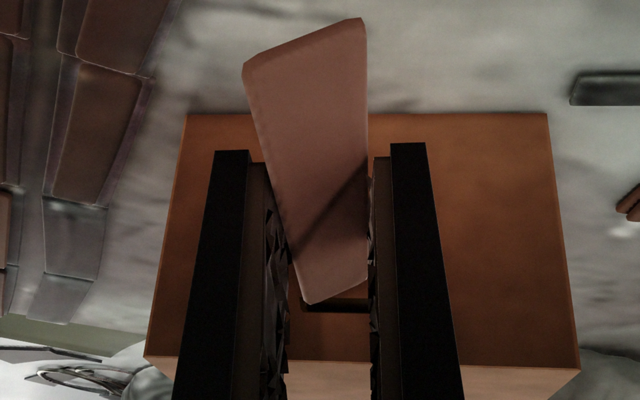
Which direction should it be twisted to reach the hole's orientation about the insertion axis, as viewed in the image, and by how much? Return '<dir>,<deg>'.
clockwise,27

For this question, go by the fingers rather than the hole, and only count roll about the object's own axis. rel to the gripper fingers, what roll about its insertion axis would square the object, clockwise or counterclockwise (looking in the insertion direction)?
clockwise

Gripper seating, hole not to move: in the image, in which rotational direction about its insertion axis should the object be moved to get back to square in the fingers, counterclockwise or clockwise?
Clockwise

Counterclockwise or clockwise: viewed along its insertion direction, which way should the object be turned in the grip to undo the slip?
It should be turned clockwise in the grip.
